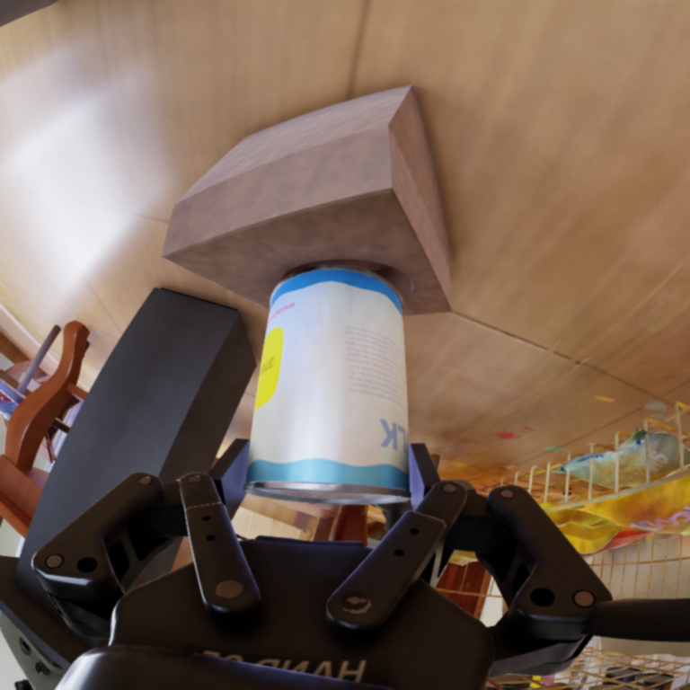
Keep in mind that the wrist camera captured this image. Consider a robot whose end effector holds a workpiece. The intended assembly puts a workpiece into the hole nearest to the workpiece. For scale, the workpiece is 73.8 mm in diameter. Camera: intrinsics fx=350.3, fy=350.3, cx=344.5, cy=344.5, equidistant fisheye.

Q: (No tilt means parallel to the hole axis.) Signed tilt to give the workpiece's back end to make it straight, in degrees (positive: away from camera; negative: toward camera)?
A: +17°
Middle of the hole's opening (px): (346, 289)
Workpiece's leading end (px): (336, 309)
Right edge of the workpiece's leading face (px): (402, 312)
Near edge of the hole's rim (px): (348, 259)
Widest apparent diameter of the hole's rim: 134 px
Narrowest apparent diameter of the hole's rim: 51 px
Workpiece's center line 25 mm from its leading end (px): (334, 348)
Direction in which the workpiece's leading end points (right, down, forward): [0.03, -0.87, 0.49]
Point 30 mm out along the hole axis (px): (345, 340)
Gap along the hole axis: 12.4 mm
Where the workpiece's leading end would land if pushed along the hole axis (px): (337, 288)
